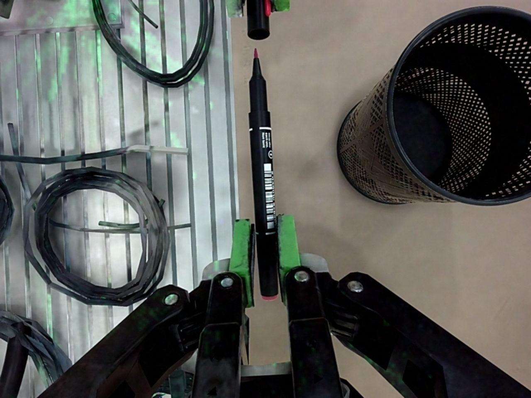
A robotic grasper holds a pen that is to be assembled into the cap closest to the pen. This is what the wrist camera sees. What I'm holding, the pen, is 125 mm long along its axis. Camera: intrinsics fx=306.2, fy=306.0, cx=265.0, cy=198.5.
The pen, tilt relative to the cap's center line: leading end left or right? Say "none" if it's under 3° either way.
none
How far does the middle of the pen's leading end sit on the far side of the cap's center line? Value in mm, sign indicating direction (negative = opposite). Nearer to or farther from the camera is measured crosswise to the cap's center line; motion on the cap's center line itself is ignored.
1.9
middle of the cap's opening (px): (258, 34)
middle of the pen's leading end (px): (255, 48)
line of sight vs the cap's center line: 61.6°
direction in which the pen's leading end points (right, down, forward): [-0.06, -1.00, -0.07]
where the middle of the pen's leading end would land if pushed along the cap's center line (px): (255, 36)
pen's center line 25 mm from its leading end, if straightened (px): (257, 99)
